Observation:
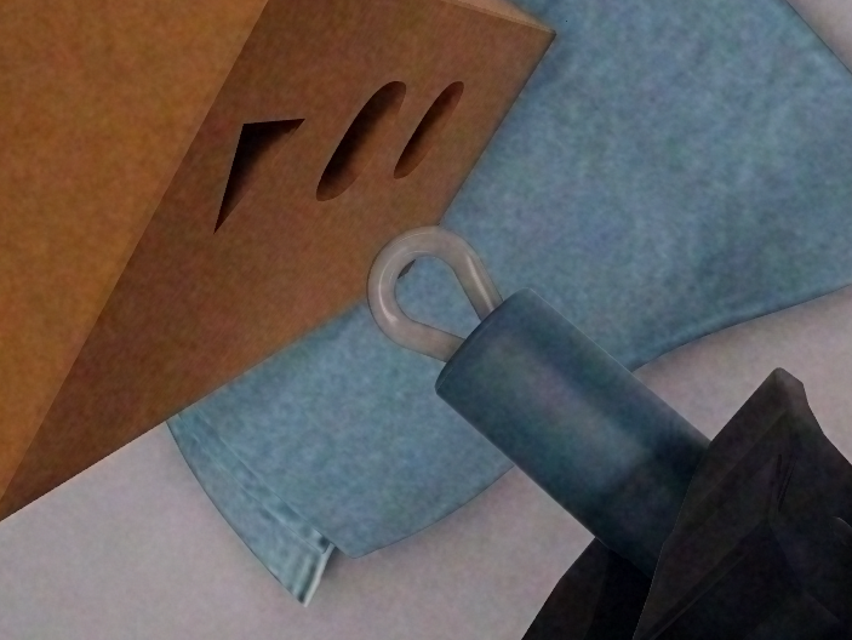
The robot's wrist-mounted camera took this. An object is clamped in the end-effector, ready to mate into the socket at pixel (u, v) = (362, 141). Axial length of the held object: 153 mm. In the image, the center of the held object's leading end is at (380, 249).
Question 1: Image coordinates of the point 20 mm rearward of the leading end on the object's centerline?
(533, 382)
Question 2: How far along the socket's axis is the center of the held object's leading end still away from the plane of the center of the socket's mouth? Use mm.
10.7 mm
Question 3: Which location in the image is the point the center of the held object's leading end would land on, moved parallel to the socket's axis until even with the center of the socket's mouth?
(292, 189)
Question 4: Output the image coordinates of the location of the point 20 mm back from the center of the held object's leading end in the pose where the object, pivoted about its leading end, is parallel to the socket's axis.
(547, 364)
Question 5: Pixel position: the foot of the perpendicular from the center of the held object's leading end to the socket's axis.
(441, 195)
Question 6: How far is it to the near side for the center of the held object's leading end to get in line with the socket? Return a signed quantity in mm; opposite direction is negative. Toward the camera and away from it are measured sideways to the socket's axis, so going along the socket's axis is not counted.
-13.1
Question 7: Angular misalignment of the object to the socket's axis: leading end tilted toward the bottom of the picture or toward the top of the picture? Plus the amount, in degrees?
6° up
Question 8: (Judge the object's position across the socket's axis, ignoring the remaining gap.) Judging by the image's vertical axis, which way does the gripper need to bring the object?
Up
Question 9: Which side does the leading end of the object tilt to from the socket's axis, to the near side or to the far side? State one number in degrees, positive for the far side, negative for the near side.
0
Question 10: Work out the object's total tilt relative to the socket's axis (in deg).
6
